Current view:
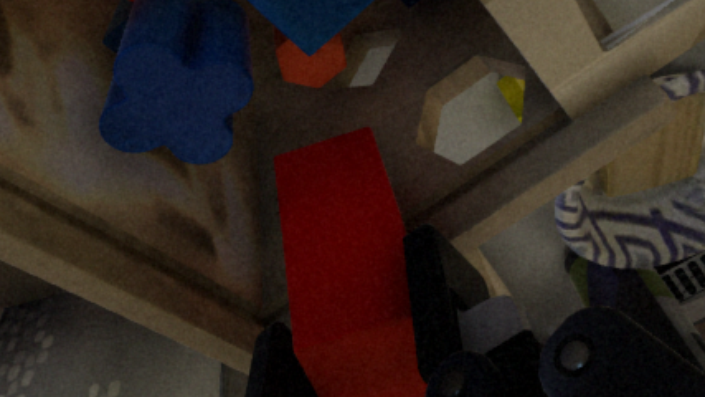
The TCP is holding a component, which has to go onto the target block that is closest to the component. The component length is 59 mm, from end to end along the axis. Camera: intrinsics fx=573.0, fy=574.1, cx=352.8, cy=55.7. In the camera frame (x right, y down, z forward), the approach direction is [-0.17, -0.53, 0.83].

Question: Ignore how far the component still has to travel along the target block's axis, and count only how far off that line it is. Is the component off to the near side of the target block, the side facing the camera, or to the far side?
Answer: far
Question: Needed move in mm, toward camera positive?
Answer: 8 mm
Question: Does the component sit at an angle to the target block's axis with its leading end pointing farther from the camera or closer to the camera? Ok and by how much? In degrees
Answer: 1° farther
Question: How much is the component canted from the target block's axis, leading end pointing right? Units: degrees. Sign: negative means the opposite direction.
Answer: -1
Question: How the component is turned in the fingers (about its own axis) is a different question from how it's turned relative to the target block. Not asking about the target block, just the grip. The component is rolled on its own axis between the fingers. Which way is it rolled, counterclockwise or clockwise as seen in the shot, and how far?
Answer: Clockwise, 25°
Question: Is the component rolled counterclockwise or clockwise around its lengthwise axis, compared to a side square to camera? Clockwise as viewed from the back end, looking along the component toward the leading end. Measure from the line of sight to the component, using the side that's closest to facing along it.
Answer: counterclockwise
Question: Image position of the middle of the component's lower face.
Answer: (334, 175)
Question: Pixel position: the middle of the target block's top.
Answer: (312, 59)
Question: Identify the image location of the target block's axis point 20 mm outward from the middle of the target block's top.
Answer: (318, 91)
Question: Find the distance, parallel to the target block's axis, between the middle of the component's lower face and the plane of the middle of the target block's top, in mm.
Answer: 52 mm
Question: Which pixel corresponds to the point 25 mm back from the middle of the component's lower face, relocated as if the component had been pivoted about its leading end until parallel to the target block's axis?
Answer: (347, 243)
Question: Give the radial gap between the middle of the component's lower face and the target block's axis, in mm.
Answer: 8
